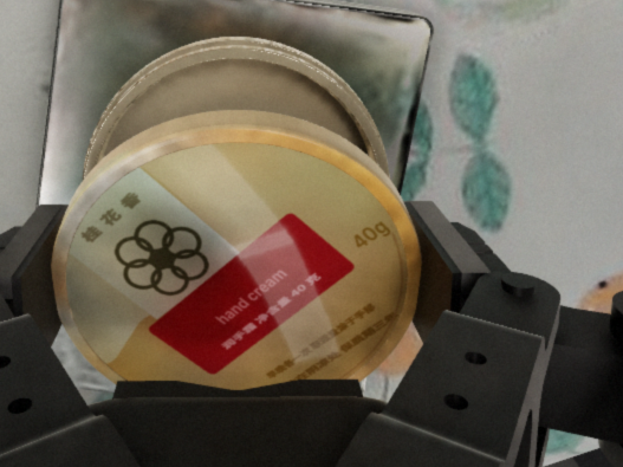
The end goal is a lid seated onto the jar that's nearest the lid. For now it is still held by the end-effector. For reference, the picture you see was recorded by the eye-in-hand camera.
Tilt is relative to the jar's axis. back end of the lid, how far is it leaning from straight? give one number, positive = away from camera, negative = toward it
+15°

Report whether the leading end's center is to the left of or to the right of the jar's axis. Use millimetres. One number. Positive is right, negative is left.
-0.6

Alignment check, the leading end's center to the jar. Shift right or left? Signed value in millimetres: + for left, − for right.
-0.6

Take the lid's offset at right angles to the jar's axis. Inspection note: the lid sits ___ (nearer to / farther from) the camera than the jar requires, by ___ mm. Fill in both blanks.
Farther from, 9.0 mm

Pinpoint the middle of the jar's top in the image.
x=236, y=202

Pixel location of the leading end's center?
x=236, y=267

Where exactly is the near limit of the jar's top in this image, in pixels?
x=231, y=46

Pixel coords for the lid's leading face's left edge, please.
x=60, y=272

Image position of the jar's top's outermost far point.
x=241, y=346

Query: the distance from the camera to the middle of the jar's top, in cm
15.1 cm

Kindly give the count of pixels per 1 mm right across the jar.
4.3

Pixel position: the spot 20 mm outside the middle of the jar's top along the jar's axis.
x=238, y=237

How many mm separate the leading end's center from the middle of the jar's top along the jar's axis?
14.4 mm

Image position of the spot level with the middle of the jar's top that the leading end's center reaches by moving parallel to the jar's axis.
x=235, y=239

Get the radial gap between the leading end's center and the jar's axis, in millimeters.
9.1 mm

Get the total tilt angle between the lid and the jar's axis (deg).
15°
